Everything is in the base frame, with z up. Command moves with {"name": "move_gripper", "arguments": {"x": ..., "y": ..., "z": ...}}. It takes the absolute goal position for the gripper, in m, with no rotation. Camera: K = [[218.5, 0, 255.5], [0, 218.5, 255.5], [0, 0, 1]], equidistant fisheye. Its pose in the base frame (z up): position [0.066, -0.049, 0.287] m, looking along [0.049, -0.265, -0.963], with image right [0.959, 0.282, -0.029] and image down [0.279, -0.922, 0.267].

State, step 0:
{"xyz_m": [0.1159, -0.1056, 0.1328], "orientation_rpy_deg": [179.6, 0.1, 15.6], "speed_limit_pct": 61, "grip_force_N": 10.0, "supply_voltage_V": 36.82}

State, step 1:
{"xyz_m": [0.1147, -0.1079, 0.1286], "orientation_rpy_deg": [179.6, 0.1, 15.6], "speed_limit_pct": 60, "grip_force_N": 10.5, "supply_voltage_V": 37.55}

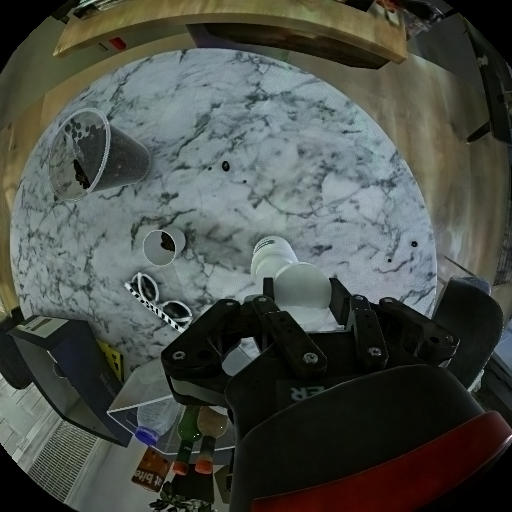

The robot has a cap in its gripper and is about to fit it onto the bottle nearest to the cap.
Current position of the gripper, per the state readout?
[0.1147, -0.1079, 0.1286]

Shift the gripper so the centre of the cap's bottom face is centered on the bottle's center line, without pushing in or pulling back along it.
{"name": "move_gripper", "arguments": {"x": 0.1009, "y": -0.1166, "z": 0.1286}}
